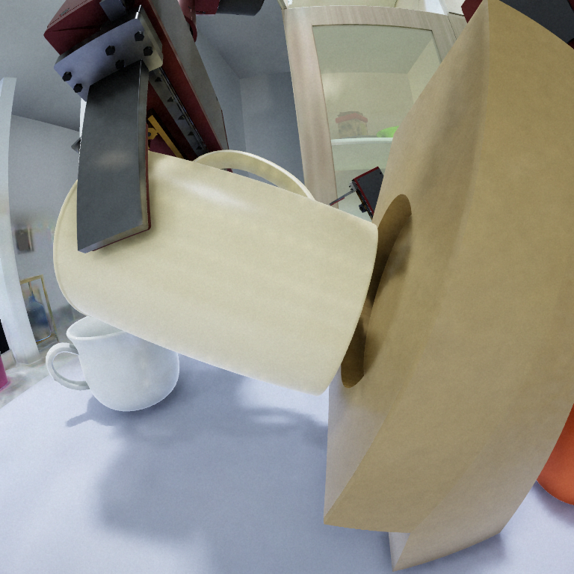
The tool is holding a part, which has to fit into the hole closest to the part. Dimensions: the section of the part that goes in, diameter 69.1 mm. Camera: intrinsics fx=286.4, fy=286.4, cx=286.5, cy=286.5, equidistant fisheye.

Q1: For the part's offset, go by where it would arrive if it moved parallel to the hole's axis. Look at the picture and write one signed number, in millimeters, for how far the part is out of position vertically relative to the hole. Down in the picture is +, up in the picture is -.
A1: +10 mm

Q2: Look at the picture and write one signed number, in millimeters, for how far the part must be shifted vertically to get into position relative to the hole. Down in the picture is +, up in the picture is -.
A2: -10 mm

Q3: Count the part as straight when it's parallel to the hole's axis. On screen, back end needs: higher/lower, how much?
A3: Lower, 2.3°

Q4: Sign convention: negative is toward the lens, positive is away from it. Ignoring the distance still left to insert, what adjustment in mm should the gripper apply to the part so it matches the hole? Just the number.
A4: -7

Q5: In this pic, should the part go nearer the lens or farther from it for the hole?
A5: Nearer
